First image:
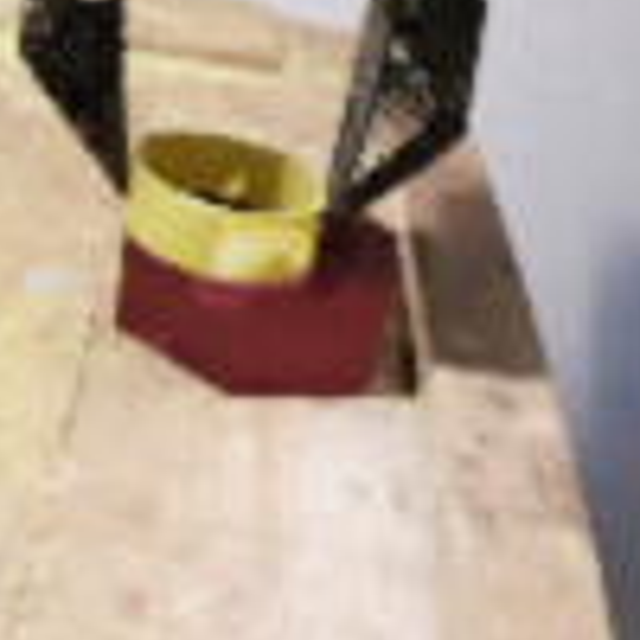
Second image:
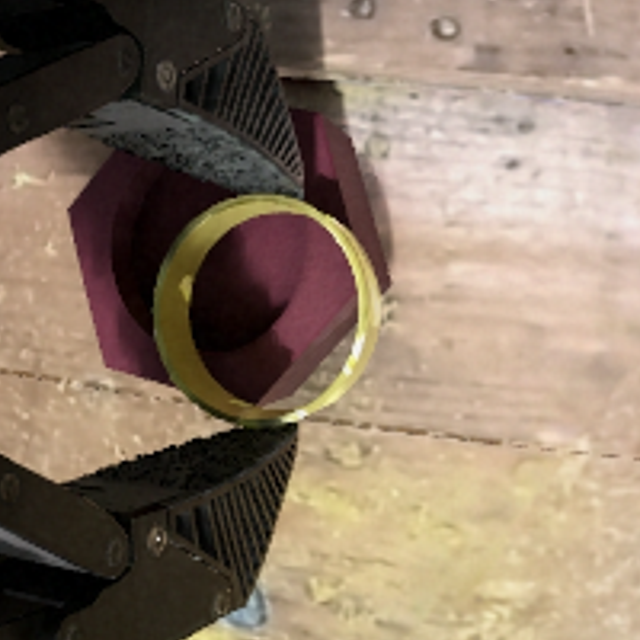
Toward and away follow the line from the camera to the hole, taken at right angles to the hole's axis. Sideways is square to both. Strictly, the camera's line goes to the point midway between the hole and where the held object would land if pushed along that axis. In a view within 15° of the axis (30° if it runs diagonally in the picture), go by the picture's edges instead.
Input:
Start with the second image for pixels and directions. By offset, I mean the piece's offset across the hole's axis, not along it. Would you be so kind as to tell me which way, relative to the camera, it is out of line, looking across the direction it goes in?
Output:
Toward the camera
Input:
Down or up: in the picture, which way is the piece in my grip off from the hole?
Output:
down
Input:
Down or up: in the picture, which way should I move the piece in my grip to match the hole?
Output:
up
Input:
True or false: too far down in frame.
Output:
True
